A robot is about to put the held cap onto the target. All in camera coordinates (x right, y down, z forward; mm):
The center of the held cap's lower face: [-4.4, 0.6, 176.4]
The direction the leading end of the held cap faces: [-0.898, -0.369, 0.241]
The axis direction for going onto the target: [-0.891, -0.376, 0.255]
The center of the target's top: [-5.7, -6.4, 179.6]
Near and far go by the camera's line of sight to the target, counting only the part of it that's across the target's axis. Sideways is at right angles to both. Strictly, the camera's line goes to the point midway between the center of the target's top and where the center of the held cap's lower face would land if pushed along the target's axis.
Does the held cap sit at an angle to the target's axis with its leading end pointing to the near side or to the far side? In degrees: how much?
1° to the near side
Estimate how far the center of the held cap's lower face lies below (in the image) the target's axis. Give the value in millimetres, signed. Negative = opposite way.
5.9
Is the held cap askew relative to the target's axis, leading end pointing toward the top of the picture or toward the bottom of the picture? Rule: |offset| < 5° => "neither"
neither
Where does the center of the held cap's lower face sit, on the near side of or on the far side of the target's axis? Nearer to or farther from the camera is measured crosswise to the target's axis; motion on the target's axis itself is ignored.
Near side
